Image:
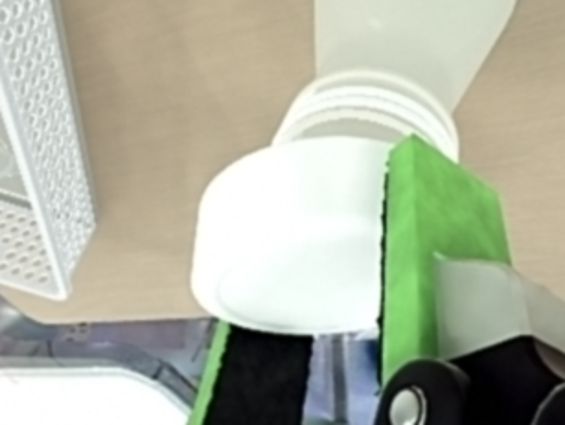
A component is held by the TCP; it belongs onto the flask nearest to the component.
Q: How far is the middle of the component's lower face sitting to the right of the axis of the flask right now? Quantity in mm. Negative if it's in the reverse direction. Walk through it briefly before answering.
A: Leading end at (328,213), flask at (357,187)
Gap along the axis ≈ 13.4 mm
Pushed straight on, it lands at (340,175)
Its miss has a component of 19.2 px to the left
Scale that way ≈ 4.05 px/mm
Offset = 19.2 / 4.05 = 4.7 mm
Final answer: -4.7
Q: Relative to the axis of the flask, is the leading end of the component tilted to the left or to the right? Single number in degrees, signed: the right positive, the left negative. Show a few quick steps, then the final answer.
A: Leading end at (328,213)
10 mm back along its center line: (330,254)
If it were straight, that would be at (317,247)
The difference has a component of 15.1 px to the right
At about 4.79 px/mm, that's 15.1 / 4.79 = 3.2 mm
Its back end leans asin(3.2 / 10) = 19° that way, so its leading end points to the left
Final answer: -19
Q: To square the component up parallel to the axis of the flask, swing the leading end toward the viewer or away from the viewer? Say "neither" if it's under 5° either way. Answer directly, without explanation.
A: away
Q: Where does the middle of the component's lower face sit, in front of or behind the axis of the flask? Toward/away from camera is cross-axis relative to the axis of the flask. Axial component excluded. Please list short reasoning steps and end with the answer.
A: Leading end at (328,213), flask at (357,187)
Gap along the axis ≈ 13.4 mm
Pushed straight on, it lands at (340,175)
Its miss has a component of 6.9 px toward the viewer
Scale that way ≈ 3.0 px/mm
Offset = 6.9 / 3.0 = 2.3 mm
Final answer: in front
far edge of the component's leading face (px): (308,266)
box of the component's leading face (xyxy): [200, 133, 449, 266]
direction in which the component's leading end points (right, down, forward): [-0.09, -0.80, 0.59]
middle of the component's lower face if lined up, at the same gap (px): (346,226)
